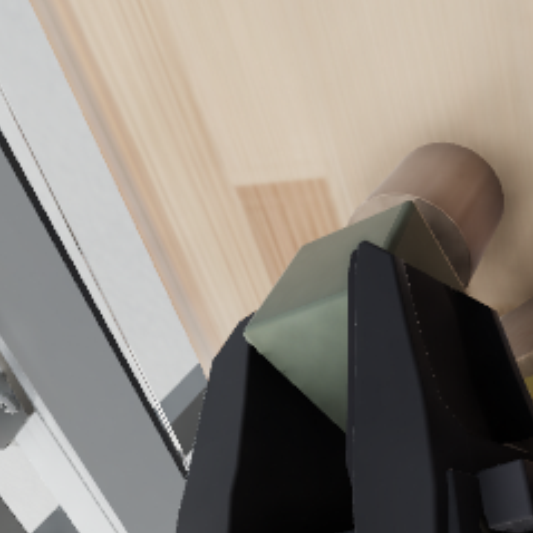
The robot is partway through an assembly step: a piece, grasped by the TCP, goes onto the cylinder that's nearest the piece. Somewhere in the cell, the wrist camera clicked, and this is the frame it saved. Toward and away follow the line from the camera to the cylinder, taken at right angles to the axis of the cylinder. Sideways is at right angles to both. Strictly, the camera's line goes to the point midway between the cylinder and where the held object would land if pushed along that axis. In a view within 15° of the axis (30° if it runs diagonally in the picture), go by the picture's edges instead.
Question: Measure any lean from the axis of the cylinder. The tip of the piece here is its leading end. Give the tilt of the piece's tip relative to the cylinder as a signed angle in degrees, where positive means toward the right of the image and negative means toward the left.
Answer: -8°
